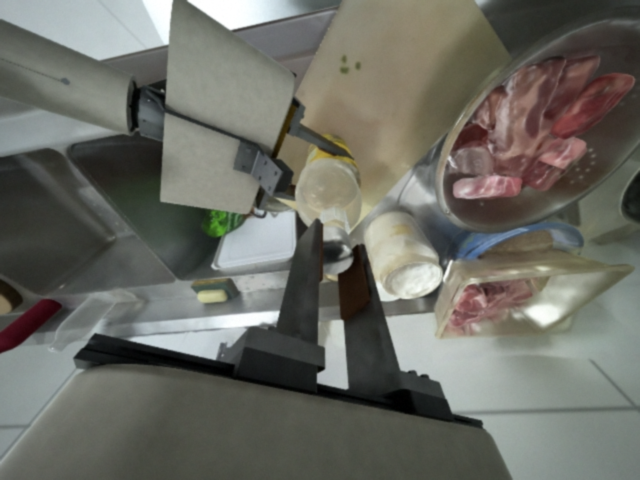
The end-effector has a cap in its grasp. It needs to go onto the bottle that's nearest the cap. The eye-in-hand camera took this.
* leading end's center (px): (329, 242)
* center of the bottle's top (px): (334, 231)
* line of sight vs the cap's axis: 39 degrees
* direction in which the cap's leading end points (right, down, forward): [-0.01, -0.62, 0.79]
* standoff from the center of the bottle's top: 0.64 cm
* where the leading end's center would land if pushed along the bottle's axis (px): (329, 237)
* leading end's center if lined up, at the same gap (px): (334, 236)
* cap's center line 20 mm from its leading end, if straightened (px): (330, 261)
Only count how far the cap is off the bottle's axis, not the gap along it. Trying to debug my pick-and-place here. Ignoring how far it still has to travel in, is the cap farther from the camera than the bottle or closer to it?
Farther
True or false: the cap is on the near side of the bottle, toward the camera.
False
